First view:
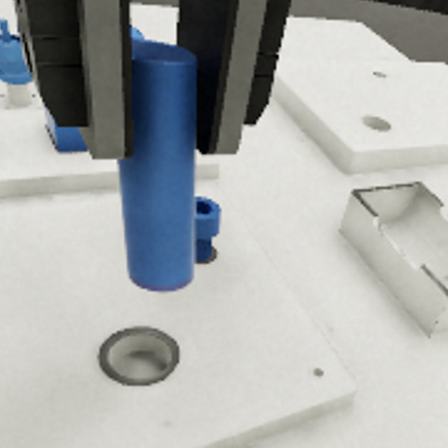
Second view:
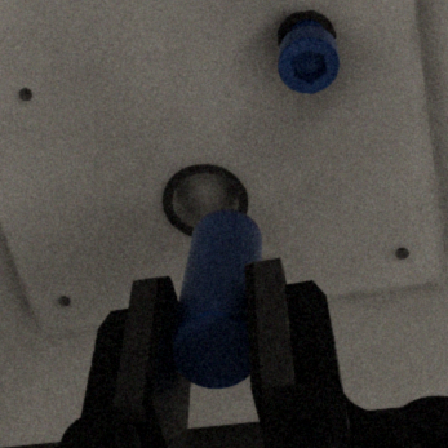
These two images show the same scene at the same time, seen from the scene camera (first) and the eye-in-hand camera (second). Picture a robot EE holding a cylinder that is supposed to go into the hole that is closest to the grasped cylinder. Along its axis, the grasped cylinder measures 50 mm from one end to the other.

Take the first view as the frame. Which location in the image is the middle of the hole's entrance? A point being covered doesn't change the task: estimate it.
(140, 355)
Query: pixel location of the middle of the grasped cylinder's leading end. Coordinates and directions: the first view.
(161, 275)
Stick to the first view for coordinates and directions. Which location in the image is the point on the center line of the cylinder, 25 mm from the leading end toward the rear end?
(159, 180)
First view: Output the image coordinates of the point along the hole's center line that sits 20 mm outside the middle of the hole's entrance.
(136, 304)
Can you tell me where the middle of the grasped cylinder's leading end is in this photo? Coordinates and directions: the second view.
(226, 240)
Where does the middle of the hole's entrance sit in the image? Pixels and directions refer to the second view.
(205, 202)
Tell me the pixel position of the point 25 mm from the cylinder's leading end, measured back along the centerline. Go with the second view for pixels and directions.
(222, 289)
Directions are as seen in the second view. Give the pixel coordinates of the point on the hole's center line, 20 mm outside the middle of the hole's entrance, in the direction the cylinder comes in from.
(199, 243)
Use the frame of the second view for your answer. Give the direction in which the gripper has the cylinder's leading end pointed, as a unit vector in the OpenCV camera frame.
[0.14, -0.38, 0.91]
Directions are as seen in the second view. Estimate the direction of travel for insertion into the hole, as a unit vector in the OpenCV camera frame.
[0.15, -0.50, 0.85]
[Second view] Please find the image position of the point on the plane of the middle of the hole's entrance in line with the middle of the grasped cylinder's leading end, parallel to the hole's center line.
(231, 187)
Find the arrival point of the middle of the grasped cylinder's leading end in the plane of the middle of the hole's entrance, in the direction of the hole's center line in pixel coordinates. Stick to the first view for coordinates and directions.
(162, 341)
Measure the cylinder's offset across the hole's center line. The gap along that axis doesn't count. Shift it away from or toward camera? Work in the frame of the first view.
Toward
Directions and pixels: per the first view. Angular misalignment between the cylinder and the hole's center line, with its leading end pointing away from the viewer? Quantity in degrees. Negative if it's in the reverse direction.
-8
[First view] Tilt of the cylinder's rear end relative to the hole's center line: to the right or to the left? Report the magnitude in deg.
0°
